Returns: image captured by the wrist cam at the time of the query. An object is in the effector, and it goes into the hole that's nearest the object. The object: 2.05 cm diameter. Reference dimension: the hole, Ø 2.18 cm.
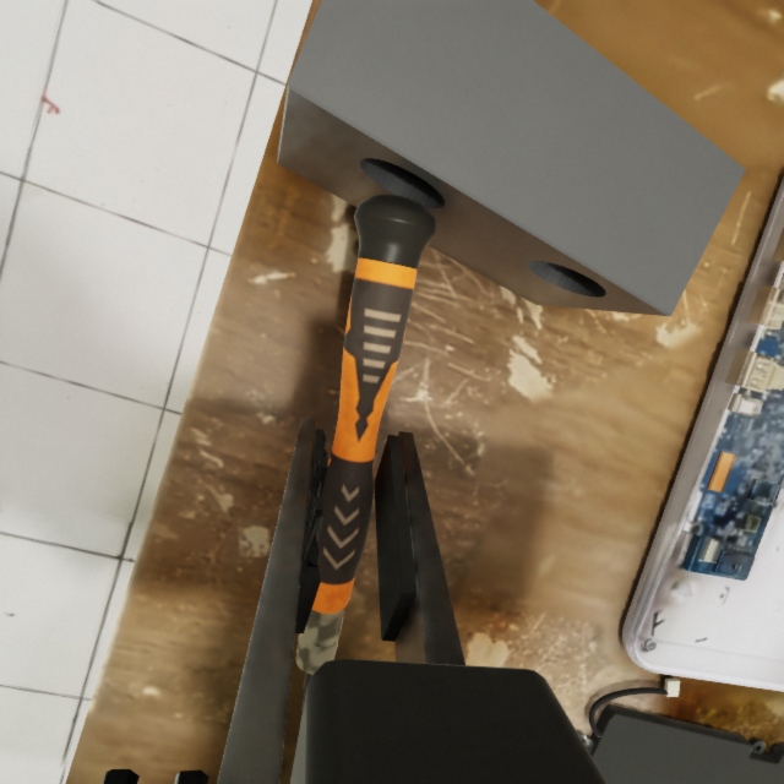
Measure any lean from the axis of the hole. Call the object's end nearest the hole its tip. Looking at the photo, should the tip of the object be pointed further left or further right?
It should be pointed further right.
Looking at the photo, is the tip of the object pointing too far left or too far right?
It's pointing too far left.
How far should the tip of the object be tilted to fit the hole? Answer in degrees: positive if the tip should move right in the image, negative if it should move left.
+14°
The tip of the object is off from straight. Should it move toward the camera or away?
away
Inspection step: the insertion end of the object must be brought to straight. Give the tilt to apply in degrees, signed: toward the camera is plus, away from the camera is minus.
-5°
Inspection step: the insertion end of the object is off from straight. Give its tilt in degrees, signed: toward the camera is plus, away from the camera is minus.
5°
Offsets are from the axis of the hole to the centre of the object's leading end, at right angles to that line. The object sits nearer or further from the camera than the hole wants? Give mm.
Further, 5.0 mm.
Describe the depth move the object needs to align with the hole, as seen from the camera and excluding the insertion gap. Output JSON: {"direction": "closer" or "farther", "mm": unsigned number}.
{"direction": "closer", "mm": 5.0}
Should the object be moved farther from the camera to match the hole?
No
